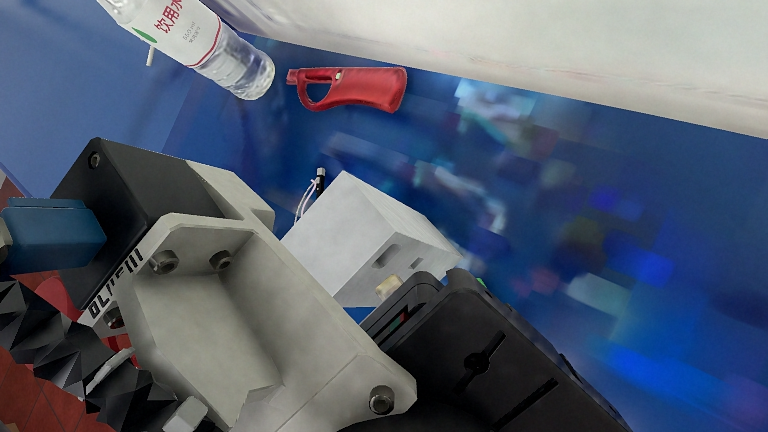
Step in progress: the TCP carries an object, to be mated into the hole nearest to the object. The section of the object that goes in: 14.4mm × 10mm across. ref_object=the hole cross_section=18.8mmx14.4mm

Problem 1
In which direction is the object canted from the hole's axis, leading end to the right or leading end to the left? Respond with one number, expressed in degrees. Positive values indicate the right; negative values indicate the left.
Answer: +1.1
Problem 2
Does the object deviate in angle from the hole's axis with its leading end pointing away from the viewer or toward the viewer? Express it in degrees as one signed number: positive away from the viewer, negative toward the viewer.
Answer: -0.7
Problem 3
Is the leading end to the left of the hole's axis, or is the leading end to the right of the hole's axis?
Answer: left
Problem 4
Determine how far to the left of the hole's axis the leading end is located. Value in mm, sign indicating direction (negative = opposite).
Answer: +9
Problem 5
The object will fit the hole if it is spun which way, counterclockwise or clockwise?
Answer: counterclockwise
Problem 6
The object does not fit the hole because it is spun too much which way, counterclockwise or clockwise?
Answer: clockwise
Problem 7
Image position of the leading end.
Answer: (385, 281)
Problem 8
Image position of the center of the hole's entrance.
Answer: (387, 256)
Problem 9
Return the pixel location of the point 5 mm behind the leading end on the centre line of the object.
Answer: (390, 289)
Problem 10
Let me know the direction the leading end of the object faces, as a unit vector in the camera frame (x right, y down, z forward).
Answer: [-0.57, -0.69, 0.45]
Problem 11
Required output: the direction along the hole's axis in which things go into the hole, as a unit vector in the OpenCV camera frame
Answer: [-0.58, -0.67, 0.46]
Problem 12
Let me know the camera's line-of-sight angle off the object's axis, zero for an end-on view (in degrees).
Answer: 71.1
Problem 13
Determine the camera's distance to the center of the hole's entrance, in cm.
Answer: 20.7 cm
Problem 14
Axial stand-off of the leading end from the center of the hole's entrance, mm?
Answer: 11 mm
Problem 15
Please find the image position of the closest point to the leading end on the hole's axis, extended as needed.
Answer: (399, 271)
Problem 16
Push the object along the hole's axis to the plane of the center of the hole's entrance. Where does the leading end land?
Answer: (373, 266)
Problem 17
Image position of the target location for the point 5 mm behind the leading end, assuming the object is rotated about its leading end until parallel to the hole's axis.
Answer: (391, 289)
